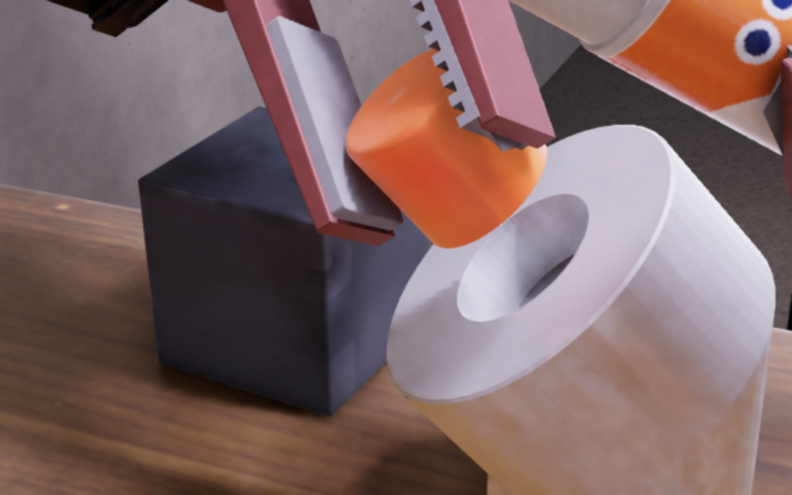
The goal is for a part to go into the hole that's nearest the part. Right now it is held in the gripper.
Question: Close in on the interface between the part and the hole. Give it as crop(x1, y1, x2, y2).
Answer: crop(240, 30, 660, 450)
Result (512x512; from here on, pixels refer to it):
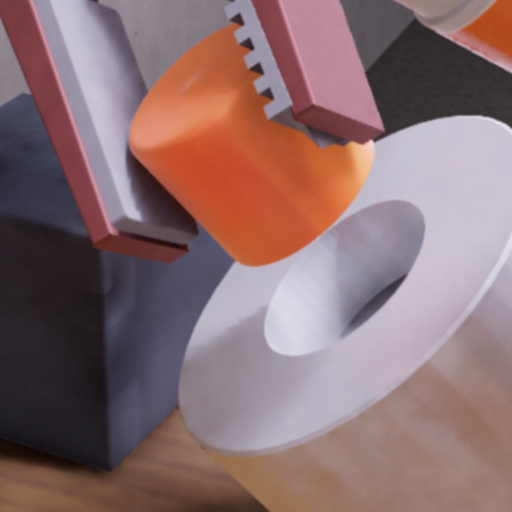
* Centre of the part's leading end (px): (301, 196)
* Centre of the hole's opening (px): (342, 276)
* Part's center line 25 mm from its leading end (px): (193, 82)
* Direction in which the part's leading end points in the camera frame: [0.65, 0.64, 0.42]
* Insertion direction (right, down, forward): [0.65, 0.64, 0.40]
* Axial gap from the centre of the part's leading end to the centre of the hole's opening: 17.1 mm
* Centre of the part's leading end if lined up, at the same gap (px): (273, 203)
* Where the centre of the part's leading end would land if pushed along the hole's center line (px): (371, 270)
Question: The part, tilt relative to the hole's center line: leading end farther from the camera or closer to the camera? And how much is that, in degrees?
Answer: Farther, 1.5°
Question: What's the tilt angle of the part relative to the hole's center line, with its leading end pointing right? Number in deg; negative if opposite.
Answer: 0.0
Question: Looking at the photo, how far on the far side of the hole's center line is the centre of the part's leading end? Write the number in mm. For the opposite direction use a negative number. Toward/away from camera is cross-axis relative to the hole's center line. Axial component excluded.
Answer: -5.2
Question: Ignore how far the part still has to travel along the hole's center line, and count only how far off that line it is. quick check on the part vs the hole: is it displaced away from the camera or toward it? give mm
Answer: toward the camera, 5.2 mm
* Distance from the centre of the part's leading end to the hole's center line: 6.4 mm
